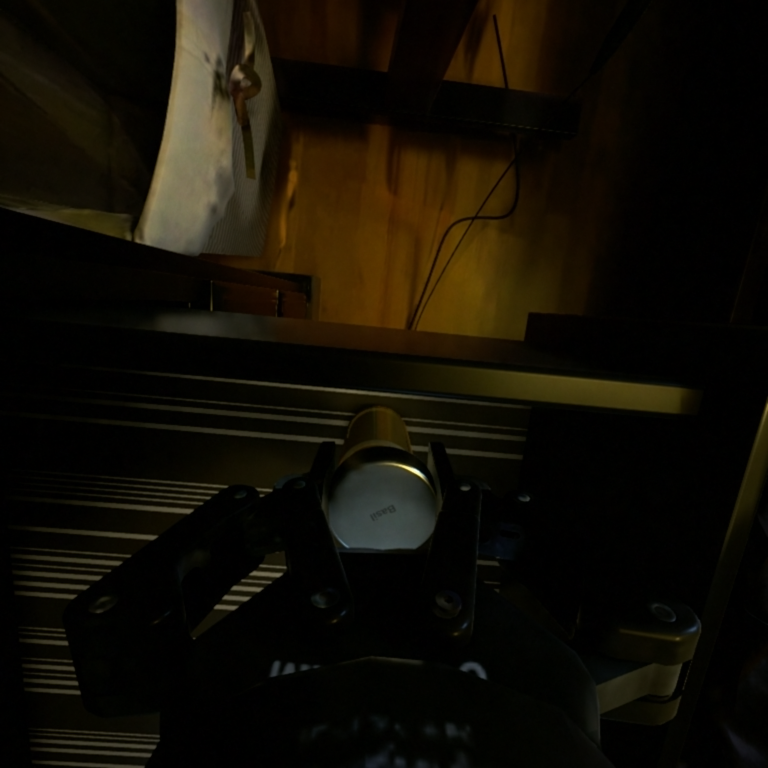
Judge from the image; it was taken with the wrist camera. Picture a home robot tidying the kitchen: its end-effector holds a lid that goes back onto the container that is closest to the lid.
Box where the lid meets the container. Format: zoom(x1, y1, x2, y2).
zoom(200, 340, 470, 610)
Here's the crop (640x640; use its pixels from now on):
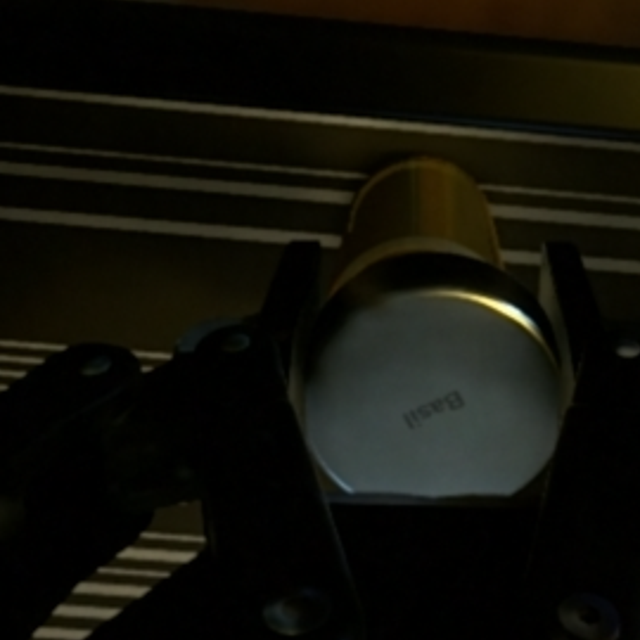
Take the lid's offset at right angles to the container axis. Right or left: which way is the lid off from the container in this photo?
It's off to the right.
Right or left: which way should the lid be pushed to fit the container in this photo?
It should be pushed to the left.
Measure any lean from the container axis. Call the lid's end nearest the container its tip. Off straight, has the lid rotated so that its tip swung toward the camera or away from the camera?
Toward the camera
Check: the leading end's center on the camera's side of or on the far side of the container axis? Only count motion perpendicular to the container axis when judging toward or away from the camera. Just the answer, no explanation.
camera's side
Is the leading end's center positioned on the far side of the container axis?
no
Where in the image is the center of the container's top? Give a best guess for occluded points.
[418, 331]
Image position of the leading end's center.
[432, 363]
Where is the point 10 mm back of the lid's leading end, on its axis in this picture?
[433, 397]
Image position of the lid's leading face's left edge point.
[306, 366]
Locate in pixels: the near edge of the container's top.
[417, 241]
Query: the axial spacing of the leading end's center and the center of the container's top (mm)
42.0 mm
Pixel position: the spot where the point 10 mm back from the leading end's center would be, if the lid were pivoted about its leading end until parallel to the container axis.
[433, 392]
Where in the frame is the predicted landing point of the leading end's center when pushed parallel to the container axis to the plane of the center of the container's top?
[429, 273]
